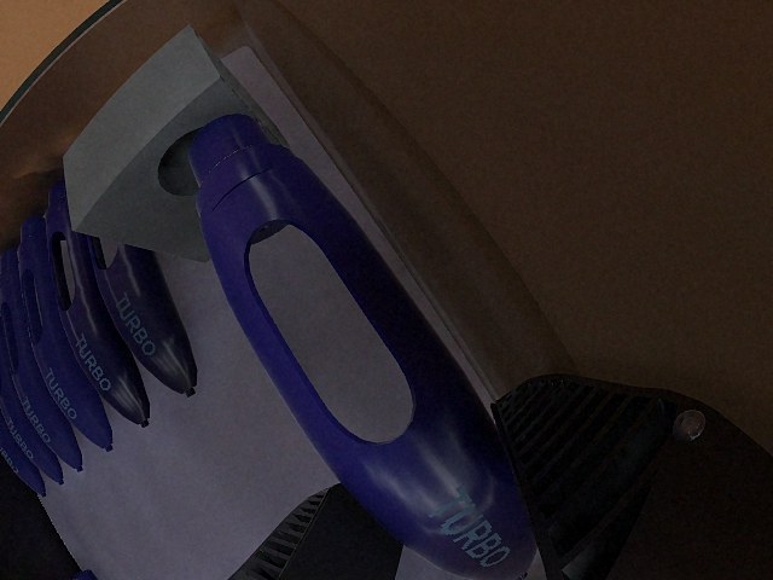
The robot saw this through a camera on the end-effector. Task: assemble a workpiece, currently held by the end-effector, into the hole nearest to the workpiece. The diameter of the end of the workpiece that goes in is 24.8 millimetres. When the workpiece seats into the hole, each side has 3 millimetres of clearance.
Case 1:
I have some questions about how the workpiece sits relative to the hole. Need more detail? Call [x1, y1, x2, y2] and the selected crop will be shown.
[70, 0, 460, 390]
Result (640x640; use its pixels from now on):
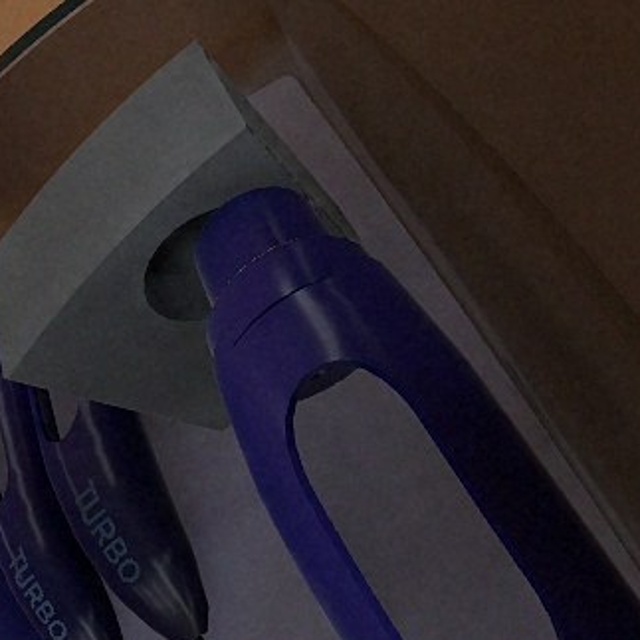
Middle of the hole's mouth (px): (216, 267)
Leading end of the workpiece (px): (252, 235)
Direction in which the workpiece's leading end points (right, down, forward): [-0.56, -0.81, 0.15]
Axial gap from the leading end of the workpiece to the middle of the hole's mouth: 2.7 mm
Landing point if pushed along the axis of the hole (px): (248, 226)
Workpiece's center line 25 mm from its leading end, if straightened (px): (305, 330)

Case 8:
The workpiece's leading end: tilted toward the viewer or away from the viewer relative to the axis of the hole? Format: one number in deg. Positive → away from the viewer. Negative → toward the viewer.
1

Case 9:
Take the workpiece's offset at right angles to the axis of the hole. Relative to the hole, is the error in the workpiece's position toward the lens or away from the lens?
Toward the lens
